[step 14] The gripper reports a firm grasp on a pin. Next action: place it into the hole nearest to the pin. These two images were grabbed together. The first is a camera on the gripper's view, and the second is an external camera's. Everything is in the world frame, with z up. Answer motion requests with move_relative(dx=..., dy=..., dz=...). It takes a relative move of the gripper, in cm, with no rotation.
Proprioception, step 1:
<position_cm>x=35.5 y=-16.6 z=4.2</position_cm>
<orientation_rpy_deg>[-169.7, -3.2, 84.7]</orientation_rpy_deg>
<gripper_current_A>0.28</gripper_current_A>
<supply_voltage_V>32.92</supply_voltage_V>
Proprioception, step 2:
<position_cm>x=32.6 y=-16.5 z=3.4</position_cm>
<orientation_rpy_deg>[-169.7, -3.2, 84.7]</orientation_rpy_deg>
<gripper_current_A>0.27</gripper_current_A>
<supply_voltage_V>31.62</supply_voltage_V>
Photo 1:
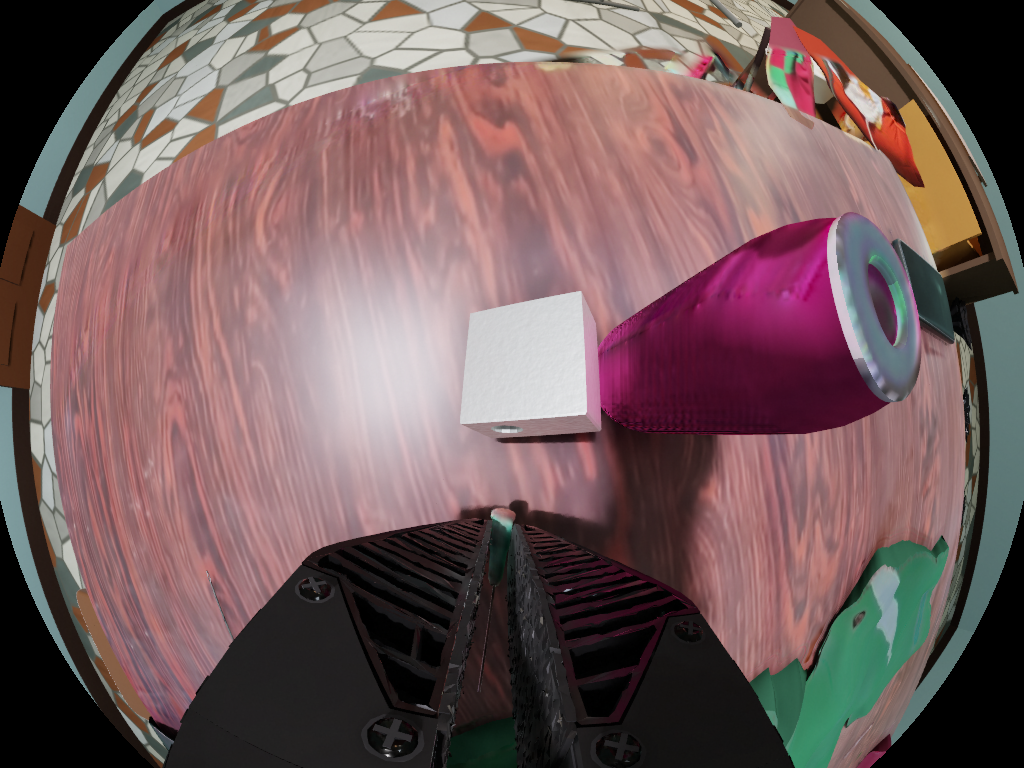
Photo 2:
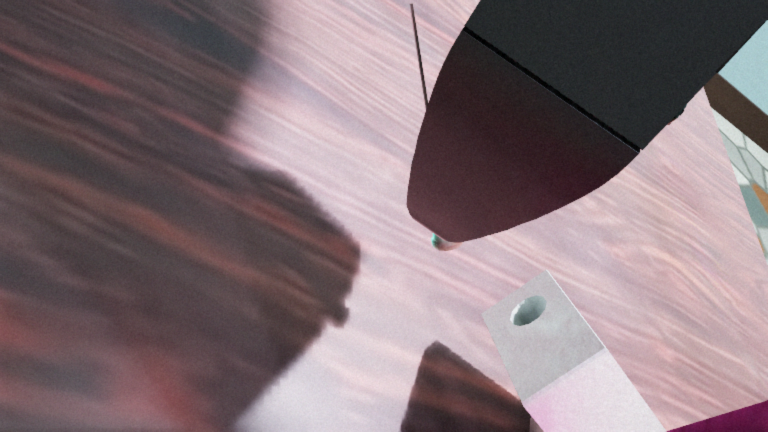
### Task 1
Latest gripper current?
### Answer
0.27 A
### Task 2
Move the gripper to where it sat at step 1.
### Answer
move_relative(dx=2.9, dy=-0.1, dz=0.8)
